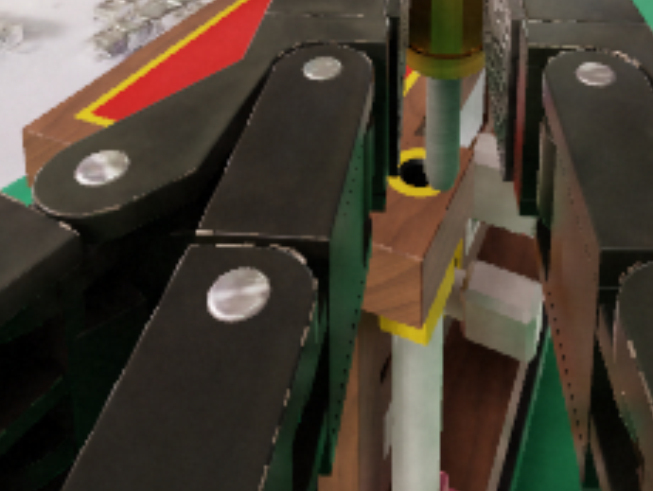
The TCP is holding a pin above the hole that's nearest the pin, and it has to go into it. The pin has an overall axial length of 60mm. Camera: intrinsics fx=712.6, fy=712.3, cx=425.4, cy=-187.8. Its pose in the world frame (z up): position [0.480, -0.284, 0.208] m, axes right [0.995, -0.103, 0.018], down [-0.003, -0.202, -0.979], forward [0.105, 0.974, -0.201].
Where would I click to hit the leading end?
(441,185)

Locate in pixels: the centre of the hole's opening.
(419,171)

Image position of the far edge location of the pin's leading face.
(441,175)

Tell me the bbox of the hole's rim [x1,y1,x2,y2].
[400, 158, 438, 185]

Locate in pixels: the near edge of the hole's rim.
(418,185)

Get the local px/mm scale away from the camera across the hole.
3.7

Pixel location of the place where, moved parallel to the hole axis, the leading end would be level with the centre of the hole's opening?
(440,207)

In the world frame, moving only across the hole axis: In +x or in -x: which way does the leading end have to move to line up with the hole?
-x

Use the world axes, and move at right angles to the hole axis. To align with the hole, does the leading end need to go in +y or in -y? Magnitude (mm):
9 mm +y

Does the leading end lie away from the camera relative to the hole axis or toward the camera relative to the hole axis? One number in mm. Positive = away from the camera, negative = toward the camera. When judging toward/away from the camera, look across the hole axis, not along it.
-9

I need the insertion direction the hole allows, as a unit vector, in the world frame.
[0.00, 0.00, -1.00]

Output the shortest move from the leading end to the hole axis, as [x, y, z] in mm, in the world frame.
[-2.8, 9.4, 0.0]
